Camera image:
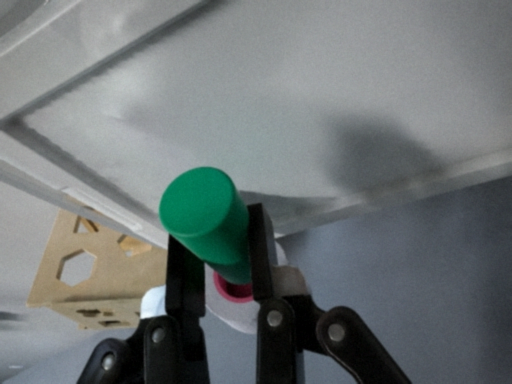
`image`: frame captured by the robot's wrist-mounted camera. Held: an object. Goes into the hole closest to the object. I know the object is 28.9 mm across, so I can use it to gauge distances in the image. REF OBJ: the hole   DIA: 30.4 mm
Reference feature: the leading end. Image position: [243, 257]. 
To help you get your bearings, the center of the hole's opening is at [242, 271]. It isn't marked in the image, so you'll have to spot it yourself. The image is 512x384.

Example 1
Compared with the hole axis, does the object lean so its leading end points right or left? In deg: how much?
Right, 3 degrees

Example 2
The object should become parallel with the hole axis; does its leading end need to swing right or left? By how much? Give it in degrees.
Left, 3 degrees

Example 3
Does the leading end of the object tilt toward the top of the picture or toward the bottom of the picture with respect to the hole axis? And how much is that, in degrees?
Up, 2 degrees

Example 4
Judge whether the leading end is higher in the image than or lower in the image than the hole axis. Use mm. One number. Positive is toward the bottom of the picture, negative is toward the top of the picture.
1
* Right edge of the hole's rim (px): [267, 270]
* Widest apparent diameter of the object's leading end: 56 px
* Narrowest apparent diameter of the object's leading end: 50 px
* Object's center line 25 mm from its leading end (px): [228, 238]
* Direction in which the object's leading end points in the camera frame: [0.24, 0.51, 0.82]
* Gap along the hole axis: 24 mm
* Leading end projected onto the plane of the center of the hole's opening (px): [251, 271]
